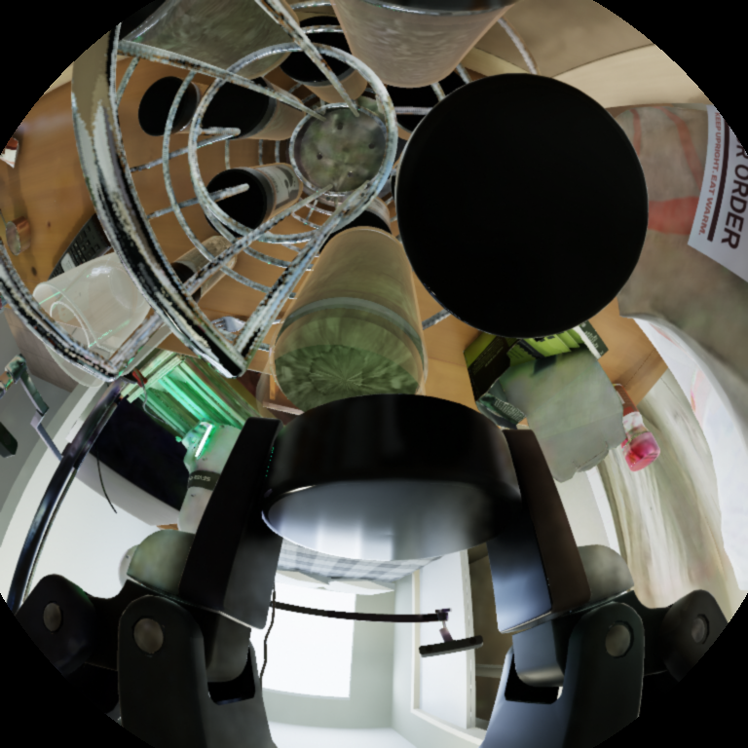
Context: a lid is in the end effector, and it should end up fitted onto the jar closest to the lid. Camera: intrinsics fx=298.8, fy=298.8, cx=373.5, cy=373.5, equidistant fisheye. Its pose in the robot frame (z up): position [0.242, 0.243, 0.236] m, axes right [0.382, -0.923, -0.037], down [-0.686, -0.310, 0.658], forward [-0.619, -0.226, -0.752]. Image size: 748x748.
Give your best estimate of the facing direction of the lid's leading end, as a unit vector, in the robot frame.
[0.01, 0.01, -1.00]
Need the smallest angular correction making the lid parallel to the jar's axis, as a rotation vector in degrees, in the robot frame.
[-1, 1, 0]
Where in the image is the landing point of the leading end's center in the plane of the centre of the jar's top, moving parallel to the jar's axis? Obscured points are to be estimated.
(390, 379)
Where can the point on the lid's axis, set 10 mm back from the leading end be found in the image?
(390, 522)
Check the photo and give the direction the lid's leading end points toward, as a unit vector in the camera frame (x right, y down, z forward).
[0.03, -0.67, 0.74]
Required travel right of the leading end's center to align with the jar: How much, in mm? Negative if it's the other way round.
-11.4
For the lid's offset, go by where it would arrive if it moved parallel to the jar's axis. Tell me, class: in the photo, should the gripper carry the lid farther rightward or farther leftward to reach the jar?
It should carry it farther leftward.
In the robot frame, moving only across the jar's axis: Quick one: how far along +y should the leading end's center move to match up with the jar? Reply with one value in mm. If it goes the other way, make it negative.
10.3
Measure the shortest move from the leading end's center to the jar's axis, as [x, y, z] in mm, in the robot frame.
[-4.9, 10.3, 0.0]
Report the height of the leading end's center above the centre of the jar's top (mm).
26.9
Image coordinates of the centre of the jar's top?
(345, 380)
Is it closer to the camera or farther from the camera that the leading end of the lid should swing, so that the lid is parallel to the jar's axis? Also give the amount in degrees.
0.8 deg farther
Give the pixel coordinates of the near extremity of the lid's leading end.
(409, 392)
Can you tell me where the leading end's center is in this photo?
(390, 474)
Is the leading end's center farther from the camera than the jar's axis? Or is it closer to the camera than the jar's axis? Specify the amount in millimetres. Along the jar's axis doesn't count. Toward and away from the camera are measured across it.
1.4 mm closer
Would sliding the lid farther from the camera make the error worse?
No
